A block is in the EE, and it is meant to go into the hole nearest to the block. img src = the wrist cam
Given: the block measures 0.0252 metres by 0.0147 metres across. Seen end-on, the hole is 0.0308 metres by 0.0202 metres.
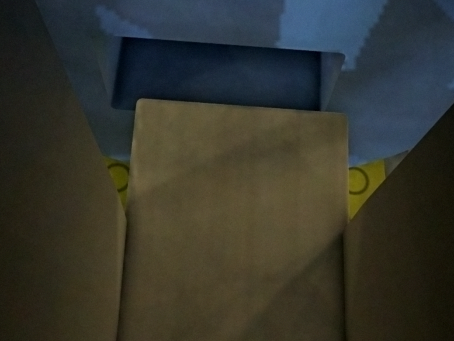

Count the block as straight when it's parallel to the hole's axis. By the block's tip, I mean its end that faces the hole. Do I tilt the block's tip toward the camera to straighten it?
No.
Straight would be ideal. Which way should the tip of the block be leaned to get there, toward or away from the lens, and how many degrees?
Away from the lens, 5°
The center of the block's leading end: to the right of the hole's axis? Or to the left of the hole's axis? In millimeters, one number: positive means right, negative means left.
+3
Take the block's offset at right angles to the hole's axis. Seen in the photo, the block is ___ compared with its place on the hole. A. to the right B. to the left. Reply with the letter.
A
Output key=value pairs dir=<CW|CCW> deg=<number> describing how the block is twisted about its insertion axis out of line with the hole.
dir=CW deg=3
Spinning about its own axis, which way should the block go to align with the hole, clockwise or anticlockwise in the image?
It should go anticlockwise.
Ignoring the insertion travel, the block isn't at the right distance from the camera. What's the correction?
Move it farther from the camera.
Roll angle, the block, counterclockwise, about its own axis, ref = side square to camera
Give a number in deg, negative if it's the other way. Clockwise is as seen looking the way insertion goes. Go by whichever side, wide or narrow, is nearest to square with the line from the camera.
-4
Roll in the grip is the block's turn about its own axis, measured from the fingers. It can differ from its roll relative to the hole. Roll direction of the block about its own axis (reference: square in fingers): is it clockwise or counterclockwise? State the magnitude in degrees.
1° clockwise
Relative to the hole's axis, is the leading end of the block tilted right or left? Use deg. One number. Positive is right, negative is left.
-1
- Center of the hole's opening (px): (217, 84)
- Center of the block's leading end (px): (238, 124)
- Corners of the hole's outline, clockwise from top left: (90, 34), (347, 53), (319, 124), (111, 108)
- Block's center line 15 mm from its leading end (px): (232, 241)
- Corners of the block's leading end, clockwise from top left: (136, 96), (349, 111), (323, 148), (142, 135)
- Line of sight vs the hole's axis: 62°
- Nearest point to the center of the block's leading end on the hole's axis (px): (214, 125)
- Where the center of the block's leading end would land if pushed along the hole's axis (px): (241, 83)
